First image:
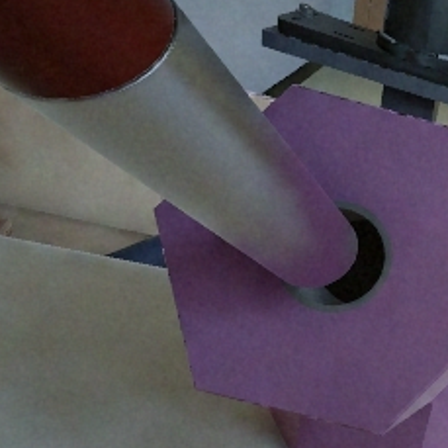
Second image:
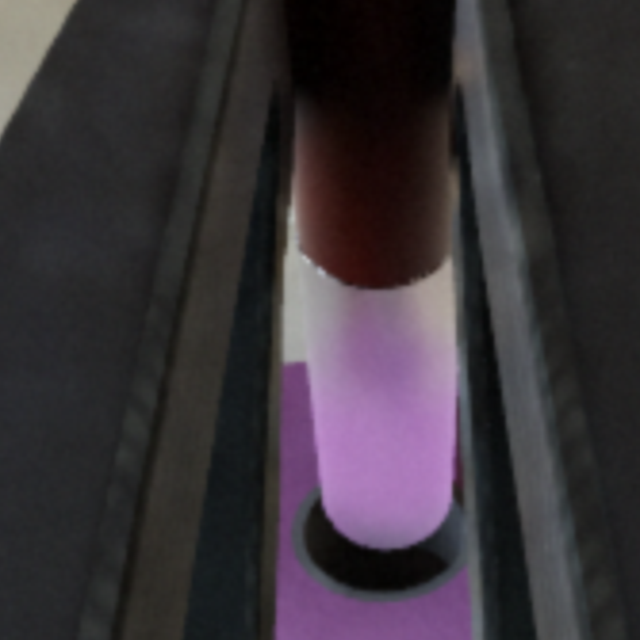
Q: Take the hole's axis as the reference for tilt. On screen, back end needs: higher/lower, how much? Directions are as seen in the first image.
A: Lower, 15°
